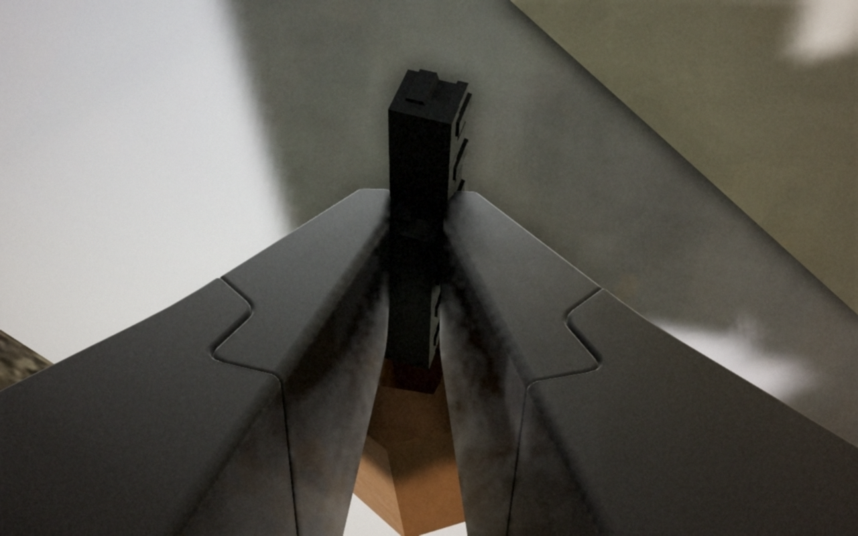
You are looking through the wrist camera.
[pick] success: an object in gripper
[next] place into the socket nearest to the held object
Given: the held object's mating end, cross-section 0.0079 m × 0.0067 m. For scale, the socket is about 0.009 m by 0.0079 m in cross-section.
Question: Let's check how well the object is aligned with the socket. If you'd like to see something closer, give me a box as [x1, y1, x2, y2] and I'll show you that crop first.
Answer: [240, 130, 560, 450]
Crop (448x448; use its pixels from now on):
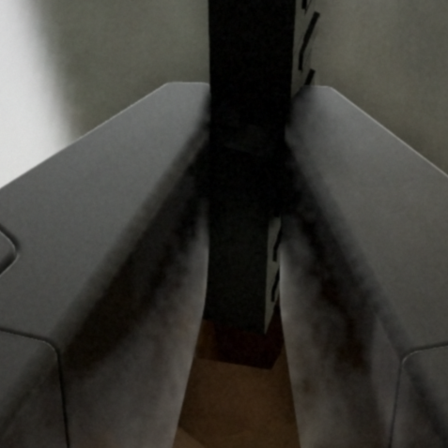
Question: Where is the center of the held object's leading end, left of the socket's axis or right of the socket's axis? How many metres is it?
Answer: Right, 0.0004 m
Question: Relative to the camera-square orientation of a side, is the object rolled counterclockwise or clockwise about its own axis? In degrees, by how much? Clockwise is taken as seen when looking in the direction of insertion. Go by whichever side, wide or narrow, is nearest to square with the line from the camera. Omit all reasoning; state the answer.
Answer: Clockwise, 17°
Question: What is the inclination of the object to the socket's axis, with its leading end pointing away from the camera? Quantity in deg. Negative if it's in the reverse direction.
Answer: 6
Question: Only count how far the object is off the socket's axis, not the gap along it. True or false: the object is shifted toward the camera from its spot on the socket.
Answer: False
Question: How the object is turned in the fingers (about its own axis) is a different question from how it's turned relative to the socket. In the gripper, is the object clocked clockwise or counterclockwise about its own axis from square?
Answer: Clockwise
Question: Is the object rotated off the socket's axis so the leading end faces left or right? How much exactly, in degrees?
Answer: Left, 5°
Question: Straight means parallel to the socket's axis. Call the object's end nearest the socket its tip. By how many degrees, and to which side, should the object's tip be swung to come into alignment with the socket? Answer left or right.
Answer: 5 degrees, right
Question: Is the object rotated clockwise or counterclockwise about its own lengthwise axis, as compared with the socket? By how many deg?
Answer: Clockwise, 4°
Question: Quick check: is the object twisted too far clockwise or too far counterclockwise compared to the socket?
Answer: clockwise
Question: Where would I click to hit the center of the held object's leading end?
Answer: [240, 301]
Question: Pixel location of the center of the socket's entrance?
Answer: [241, 331]
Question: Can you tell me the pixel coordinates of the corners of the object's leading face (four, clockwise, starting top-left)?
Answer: [218, 265], [284, 283], [264, 338], [196, 319]
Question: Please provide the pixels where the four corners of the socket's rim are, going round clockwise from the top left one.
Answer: [208, 294], [293, 307], [275, 370], [187, 356]
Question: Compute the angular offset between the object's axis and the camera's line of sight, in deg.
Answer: 32°
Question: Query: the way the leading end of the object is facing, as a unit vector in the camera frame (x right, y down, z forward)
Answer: [-0.02, 0.61, 0.79]
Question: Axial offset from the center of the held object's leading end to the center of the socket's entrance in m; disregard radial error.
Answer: 0.0018 m
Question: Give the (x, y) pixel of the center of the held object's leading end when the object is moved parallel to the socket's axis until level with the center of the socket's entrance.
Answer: [242, 312]
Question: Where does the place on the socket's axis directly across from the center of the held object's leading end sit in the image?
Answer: [239, 320]
